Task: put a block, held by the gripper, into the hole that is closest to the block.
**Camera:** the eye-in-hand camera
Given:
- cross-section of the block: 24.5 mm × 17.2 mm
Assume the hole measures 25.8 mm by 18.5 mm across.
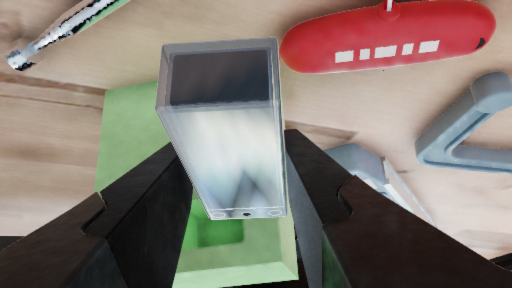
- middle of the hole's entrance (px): x=209, y=221
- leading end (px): x=248, y=193
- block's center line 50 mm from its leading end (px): x=226, y=108
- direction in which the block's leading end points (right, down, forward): [0.08, 0.48, 0.88]
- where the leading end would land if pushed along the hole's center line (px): x=263, y=213
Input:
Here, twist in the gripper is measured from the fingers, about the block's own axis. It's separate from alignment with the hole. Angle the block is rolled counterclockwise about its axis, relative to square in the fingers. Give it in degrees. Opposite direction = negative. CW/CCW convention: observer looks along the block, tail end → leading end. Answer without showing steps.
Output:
-1
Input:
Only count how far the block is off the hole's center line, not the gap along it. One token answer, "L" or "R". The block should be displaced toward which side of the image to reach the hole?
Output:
L
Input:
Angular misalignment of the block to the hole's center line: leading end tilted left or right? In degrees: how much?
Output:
left, 10 degrees
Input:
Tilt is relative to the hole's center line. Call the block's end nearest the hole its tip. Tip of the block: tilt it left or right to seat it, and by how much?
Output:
Right by 10°
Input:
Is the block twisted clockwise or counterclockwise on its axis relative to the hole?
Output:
clockwise
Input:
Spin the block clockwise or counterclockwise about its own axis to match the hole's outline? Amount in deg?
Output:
counterclockwise, 2 degrees
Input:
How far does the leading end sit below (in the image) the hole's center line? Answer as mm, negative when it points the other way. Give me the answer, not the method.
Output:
-1.2
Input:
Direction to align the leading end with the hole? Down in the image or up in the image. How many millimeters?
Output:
down, 1.2 mm
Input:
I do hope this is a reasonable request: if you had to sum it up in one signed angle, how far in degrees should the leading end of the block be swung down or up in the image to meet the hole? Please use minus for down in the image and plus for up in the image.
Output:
+2°
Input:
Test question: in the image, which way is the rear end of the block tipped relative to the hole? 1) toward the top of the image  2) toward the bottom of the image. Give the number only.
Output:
1
